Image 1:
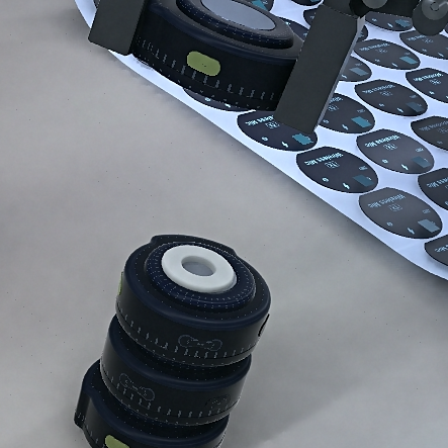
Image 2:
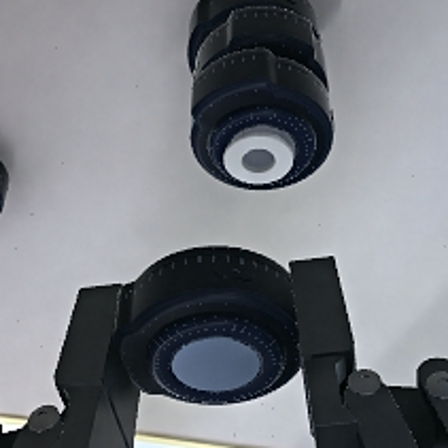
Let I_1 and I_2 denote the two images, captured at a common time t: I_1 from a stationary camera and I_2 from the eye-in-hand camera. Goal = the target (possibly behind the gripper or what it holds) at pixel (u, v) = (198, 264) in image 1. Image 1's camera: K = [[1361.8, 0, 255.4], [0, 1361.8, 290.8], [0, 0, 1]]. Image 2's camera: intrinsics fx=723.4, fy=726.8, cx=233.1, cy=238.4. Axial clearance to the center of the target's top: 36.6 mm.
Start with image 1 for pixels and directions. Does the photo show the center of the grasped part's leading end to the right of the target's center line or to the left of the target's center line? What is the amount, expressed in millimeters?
7 mm left

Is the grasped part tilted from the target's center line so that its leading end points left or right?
left

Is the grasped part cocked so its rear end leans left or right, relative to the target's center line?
right

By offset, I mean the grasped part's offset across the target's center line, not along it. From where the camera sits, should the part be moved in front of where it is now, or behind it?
in front

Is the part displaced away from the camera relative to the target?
Yes

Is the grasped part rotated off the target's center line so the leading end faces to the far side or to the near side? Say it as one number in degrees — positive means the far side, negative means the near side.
-7

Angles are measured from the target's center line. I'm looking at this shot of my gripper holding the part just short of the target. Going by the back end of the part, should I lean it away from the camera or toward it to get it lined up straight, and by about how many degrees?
Toward the camera, 7°

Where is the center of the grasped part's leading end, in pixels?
(211,73)

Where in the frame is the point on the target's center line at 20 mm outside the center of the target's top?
(224,176)

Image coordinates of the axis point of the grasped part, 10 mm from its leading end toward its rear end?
(229,22)

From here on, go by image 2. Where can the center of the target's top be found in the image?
(258,161)

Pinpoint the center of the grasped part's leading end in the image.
(210,307)

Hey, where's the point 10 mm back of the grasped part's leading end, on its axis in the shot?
(210,355)

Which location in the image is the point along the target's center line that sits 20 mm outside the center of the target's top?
(259,239)

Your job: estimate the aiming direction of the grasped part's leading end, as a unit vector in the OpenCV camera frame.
[-0.02, -0.69, 0.72]

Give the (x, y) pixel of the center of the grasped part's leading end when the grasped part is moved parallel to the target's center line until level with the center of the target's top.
(215,151)

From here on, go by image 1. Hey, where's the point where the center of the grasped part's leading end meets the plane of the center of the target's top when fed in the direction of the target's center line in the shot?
(165,240)
